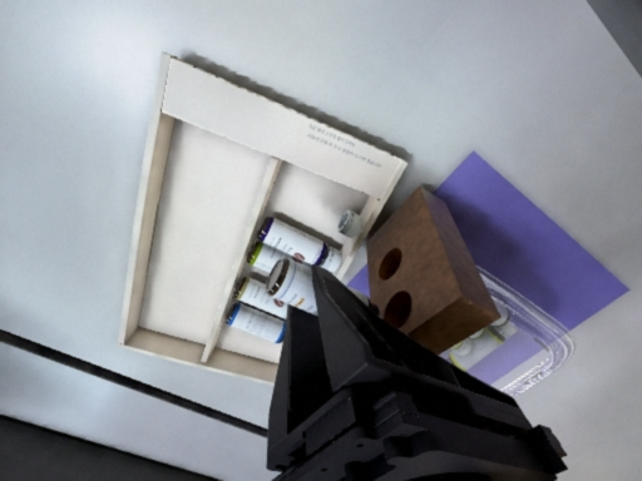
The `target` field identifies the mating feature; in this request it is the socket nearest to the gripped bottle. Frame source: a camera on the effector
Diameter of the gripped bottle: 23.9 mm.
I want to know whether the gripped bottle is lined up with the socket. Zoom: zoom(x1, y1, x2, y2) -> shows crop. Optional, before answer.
zoom(230, 190, 480, 440)
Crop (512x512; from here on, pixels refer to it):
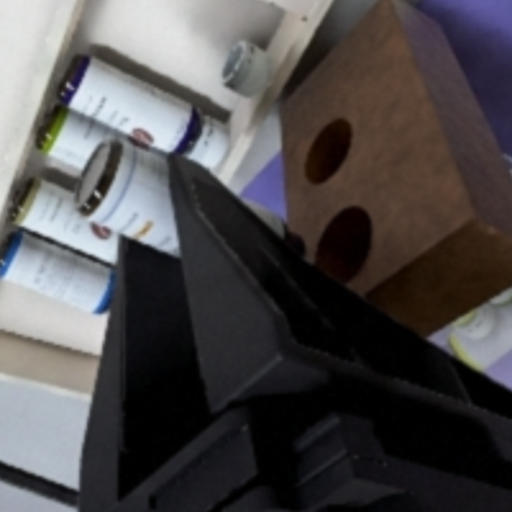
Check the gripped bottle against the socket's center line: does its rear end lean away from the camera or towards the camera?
Towards
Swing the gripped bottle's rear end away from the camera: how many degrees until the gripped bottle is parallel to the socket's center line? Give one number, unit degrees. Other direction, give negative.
+5
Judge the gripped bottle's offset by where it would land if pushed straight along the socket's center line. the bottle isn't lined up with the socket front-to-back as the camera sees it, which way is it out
back, away from the camera
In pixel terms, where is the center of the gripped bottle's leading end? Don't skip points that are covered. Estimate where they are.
(287, 260)
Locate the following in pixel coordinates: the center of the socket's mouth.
(342, 246)
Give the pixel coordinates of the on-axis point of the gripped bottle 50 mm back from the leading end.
(152, 200)
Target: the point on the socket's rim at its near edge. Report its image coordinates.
(367, 256)
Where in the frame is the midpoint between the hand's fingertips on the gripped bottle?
(164, 187)
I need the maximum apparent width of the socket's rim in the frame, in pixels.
87 px
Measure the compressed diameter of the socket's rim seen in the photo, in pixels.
50 px
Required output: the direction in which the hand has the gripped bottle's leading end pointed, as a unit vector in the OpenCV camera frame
[0.83, 0.43, 0.34]
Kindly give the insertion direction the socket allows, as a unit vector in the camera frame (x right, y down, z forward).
[0.86, 0.45, 0.26]
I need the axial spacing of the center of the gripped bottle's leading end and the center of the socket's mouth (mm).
14 mm
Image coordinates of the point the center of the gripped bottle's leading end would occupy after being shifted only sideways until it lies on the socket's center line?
(306, 228)
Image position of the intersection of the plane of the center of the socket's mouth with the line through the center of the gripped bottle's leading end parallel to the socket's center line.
(323, 277)
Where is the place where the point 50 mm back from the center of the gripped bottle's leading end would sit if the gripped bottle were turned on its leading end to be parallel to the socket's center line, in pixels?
(149, 196)
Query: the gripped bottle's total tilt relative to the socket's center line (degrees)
5 degrees
